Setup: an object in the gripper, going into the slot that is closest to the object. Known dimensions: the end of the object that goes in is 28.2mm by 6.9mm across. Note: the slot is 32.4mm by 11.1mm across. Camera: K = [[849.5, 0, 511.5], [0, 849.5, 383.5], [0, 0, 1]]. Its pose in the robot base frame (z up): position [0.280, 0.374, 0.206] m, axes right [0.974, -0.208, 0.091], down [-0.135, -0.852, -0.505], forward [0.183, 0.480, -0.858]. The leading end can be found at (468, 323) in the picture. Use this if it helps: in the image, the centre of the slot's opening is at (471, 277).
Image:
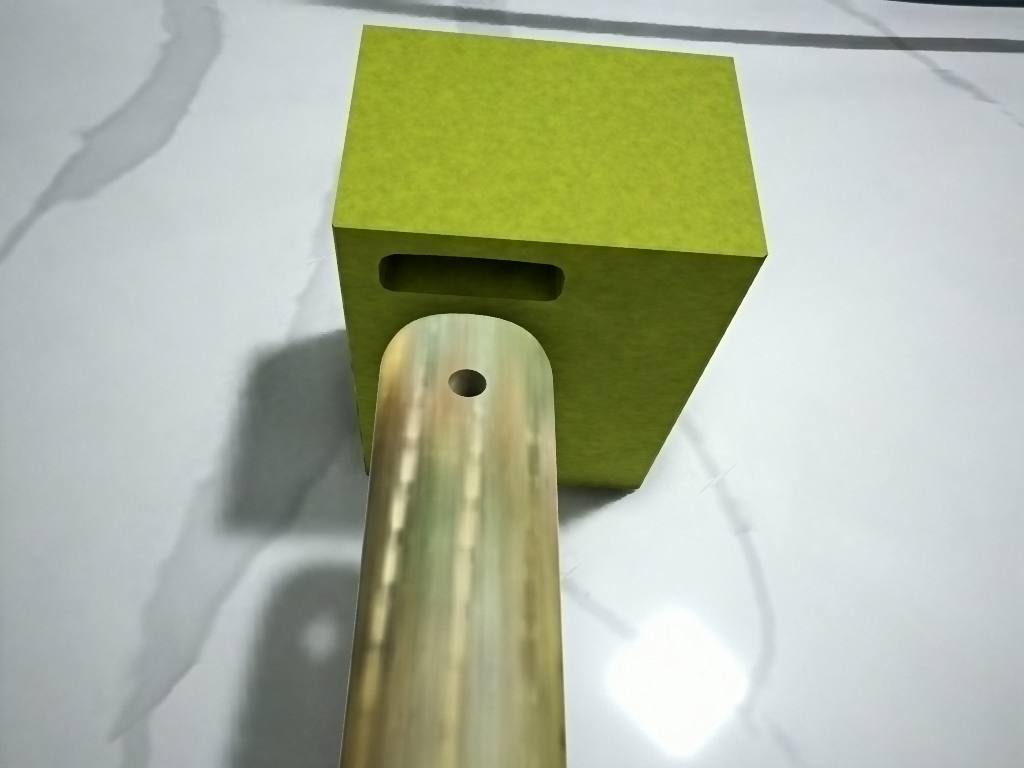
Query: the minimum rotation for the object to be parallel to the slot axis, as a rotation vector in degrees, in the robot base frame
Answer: [13, -3, 0]
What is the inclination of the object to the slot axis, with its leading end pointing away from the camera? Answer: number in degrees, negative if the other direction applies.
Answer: 14
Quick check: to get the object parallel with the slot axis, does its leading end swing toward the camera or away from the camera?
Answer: toward
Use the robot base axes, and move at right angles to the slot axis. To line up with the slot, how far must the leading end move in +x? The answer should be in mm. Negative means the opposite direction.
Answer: 0.1
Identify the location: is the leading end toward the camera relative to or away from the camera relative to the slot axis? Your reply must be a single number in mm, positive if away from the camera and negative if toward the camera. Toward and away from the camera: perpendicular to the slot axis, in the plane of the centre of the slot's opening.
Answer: 4.3
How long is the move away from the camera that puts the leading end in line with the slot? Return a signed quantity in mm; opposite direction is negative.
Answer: -4.3
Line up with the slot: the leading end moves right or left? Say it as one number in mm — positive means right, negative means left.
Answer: 0.2
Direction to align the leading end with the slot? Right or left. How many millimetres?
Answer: right, 0.2 mm
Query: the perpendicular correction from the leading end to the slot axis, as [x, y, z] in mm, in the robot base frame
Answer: [0.1, 0.0, 4.3]
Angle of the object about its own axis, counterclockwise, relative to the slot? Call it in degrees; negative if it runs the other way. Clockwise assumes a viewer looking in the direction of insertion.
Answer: 0
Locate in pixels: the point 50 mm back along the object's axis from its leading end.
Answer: (458, 571)
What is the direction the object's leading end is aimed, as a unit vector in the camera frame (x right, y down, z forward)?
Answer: [-0.01, -0.72, 0.70]
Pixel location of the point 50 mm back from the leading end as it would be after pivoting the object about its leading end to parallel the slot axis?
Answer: (454, 606)
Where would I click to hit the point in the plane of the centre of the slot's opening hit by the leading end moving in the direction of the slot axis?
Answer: (470, 292)
